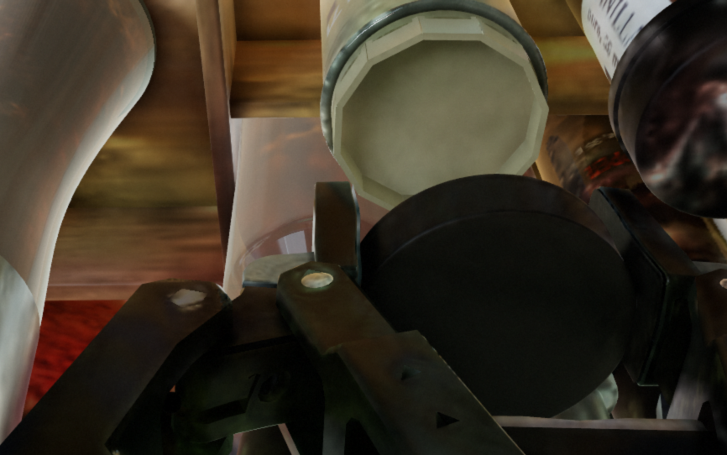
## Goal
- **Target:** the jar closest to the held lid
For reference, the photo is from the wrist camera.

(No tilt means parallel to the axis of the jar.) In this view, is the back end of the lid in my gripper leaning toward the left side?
No

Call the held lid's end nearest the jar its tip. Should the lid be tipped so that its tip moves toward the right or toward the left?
Its tip should move toward the right.

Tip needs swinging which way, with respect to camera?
Toward the camera.

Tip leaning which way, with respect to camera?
Away from the camera.

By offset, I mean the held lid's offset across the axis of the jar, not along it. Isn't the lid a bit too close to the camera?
No
